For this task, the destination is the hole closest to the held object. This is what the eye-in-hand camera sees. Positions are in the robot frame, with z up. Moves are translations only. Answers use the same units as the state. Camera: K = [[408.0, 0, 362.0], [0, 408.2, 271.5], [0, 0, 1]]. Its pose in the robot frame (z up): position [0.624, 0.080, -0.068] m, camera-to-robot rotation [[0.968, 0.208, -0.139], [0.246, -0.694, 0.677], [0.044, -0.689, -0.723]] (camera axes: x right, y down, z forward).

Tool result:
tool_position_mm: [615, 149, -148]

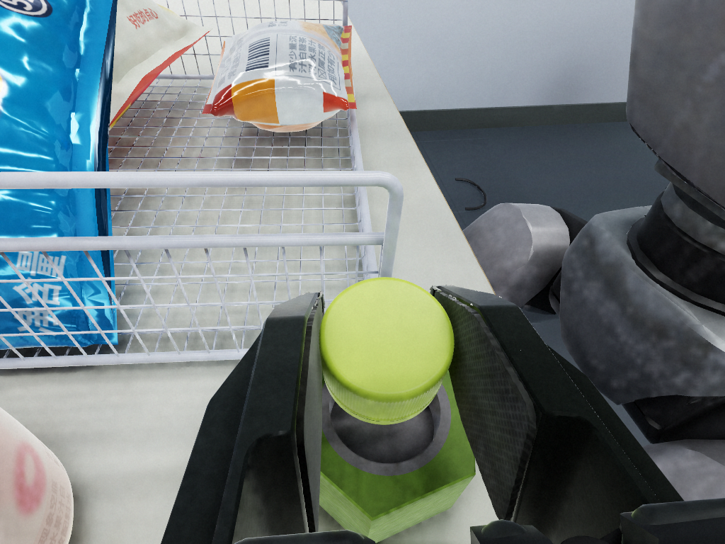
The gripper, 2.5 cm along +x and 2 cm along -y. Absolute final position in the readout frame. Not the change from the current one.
[640, 129, -148]

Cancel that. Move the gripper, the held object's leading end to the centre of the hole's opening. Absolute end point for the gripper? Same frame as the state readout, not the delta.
[618, 149, -169]
